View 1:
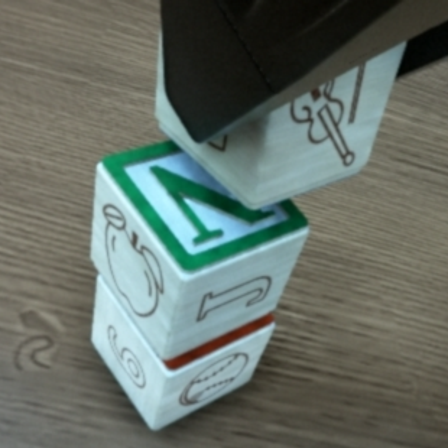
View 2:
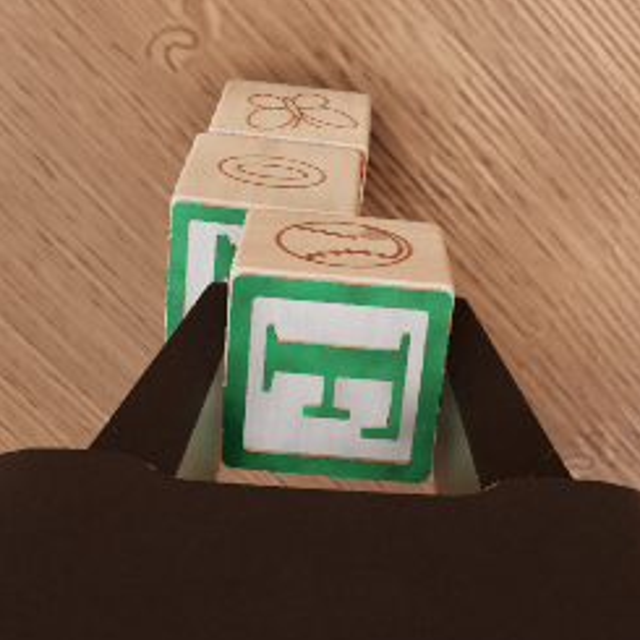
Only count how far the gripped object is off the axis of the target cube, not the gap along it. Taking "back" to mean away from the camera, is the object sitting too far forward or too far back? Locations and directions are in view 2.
too far forward
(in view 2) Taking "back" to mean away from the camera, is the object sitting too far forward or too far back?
too far forward
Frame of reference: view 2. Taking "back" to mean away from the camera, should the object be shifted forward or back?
back
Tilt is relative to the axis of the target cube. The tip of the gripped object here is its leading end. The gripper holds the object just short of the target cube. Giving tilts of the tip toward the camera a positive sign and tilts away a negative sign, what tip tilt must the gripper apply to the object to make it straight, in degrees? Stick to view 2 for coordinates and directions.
+9.0°
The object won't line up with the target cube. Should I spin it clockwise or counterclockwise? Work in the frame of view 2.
Spin it 1.5° clockwise.
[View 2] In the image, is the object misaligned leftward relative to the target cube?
No
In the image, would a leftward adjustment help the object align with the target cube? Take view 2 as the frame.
Yes
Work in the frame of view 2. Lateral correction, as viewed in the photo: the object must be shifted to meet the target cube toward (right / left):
Left
